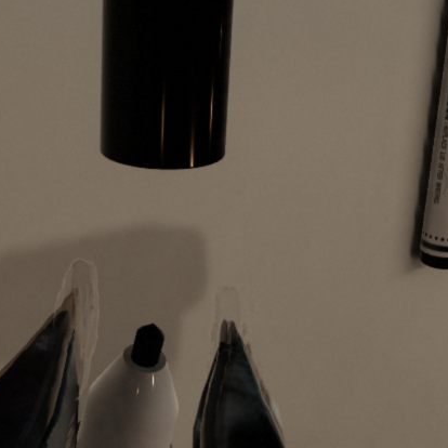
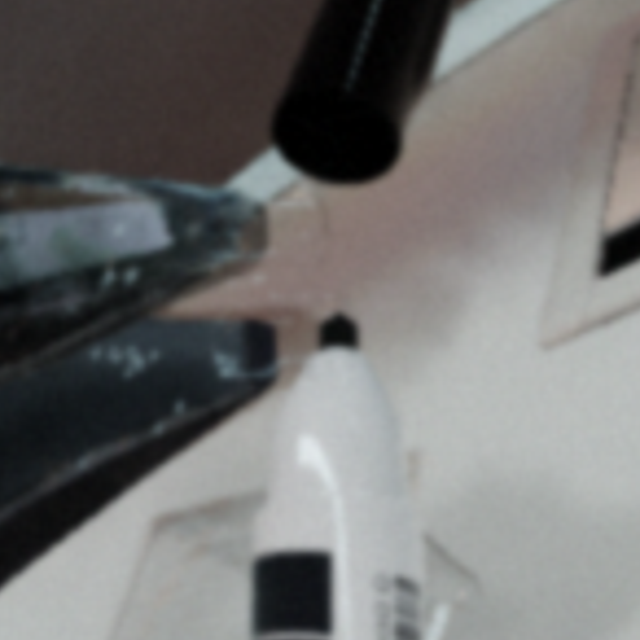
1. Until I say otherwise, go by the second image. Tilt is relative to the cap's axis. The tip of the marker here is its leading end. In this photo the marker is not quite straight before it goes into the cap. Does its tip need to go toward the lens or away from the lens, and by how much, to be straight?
Away from the lens, 7°

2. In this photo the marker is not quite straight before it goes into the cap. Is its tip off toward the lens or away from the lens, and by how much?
Toward the lens, 7°

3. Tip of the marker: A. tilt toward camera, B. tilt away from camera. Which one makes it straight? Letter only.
B

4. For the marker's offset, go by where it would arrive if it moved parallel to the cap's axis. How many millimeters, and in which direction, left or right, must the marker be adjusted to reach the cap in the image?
6.0 mm, left

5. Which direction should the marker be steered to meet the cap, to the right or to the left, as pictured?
It should be steered to the left.

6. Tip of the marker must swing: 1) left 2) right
2

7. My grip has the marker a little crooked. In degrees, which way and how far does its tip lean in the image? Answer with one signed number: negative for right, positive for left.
13°

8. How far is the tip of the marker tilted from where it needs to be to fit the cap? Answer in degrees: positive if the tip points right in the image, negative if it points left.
-13°
